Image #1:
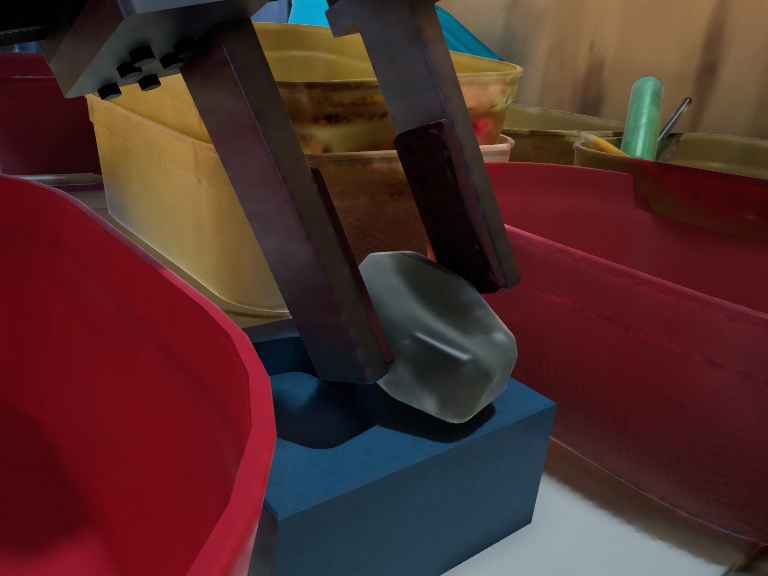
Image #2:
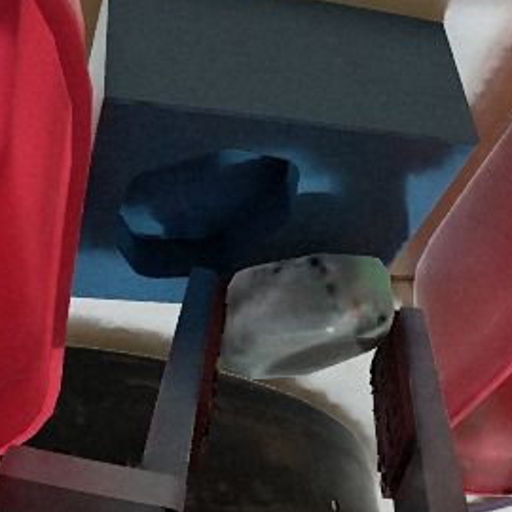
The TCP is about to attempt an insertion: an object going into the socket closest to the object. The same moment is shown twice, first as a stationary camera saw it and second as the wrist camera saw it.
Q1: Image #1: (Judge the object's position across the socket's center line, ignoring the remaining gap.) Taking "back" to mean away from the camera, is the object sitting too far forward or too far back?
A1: too far back
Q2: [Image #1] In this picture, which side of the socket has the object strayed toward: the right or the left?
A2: It has strayed toward the right.
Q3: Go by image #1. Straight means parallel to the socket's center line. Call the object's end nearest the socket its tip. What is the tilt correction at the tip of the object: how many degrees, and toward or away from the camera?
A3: 8° toward the camera
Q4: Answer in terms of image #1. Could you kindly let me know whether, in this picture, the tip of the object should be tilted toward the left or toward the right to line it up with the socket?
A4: The tip should be tilted toward the right.
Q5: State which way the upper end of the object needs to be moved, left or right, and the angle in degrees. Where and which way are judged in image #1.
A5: Left, 9 degrees
